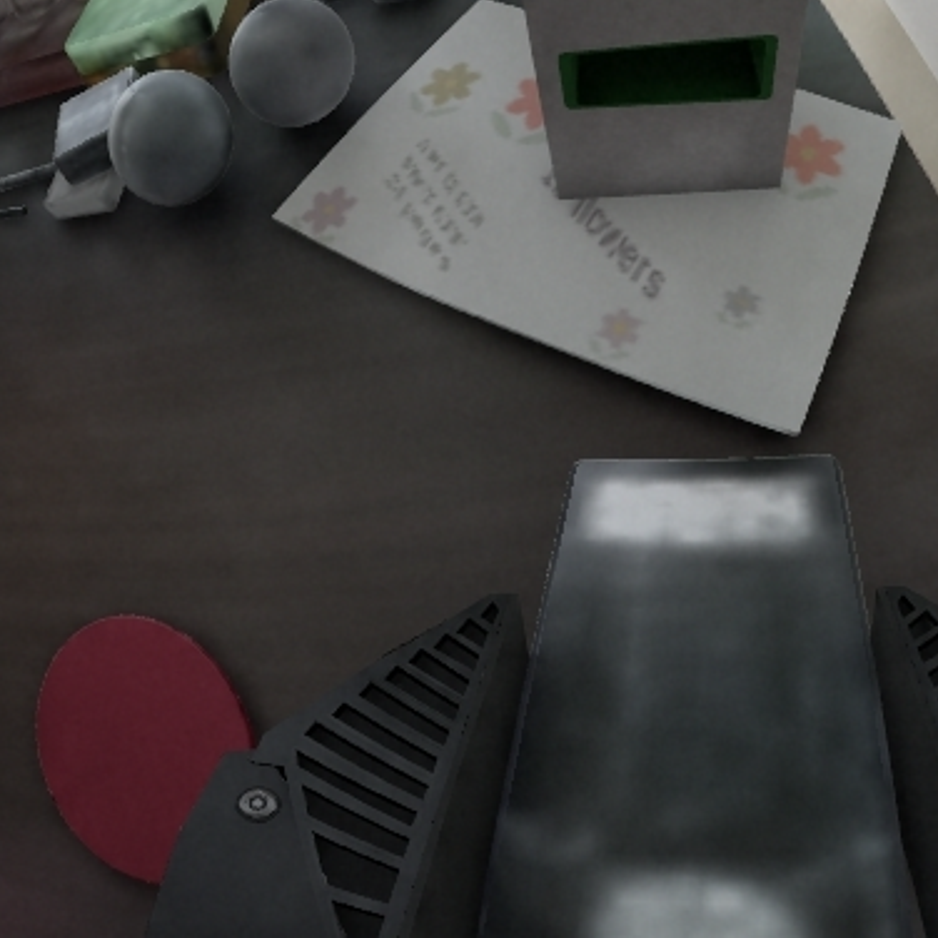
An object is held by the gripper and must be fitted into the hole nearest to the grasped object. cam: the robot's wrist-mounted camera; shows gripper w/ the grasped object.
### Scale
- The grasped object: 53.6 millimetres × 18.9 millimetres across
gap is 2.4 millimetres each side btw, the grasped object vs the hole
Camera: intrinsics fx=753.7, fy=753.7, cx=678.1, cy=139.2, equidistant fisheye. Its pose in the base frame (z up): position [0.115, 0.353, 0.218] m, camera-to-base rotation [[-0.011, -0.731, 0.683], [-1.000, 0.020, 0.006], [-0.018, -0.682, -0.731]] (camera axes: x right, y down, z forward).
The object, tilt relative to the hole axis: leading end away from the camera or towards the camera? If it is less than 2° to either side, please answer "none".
Away
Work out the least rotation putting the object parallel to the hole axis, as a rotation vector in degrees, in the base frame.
[2, -27, 5]
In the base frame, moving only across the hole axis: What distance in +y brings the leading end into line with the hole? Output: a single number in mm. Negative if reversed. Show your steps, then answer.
Move right ≈ 0.2 mm, along [0.06, -1.00, 0.04]
Move away from the camera ≈ 0.0 mm, along [0.00, -0.04, -1.00]
y: 0.2 × -1.0 + 0.0 × -0.04 = -0.2 mm
Answer: -0.2
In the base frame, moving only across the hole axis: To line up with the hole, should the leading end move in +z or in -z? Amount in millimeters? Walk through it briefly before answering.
Move right ≈ 0.2 mm, along [0.06, -1.00, 0.04]
Move away from the camera ≈ 0.0 mm, along [0.00, -0.04, -1.00]
z: 0.2 × 0.04 + 0.0 × -1.0 = 0.0 mm
Answer: 0.0 mm
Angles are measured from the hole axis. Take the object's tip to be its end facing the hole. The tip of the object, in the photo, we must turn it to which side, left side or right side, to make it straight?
left
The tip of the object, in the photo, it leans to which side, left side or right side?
right
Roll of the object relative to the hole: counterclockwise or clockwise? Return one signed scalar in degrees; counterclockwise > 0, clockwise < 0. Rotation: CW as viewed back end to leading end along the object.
0
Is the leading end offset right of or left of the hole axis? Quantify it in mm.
0.2 mm left
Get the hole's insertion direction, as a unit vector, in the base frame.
[1.00, 0.06, 0.00]
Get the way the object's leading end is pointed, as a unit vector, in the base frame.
[0.89, -0.04, -0.45]
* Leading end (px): (704, 484)
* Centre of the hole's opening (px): (668, 72)
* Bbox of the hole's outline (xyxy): [571, 39, 766, 104]
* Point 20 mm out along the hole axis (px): (672, 119)
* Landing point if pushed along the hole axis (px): (667, 72)
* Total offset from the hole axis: 0.2 mm
